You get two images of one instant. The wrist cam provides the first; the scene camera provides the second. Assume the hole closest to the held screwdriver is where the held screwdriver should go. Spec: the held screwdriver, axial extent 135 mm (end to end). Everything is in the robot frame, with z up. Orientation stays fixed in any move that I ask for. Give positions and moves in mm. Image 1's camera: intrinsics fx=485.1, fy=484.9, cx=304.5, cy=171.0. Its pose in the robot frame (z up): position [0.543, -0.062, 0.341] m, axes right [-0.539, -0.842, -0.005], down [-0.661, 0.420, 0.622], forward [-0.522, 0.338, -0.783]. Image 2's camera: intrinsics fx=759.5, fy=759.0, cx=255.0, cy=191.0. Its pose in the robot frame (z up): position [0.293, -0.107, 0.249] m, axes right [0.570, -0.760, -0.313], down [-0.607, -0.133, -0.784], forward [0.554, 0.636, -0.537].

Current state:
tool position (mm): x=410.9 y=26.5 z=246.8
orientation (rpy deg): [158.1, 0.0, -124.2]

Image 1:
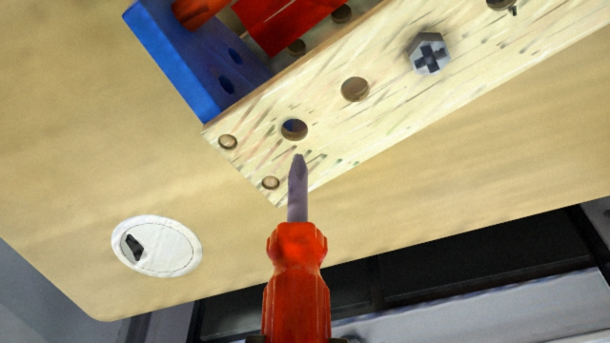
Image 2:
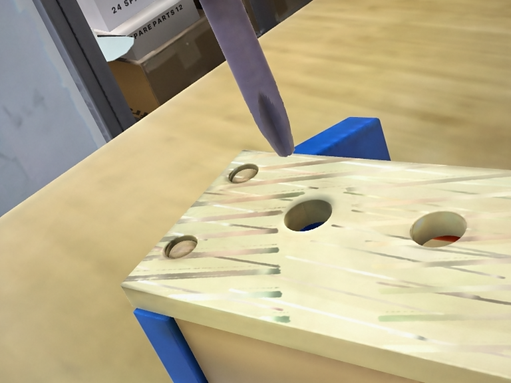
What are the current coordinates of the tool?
x=410.9 y=26.5 z=246.8
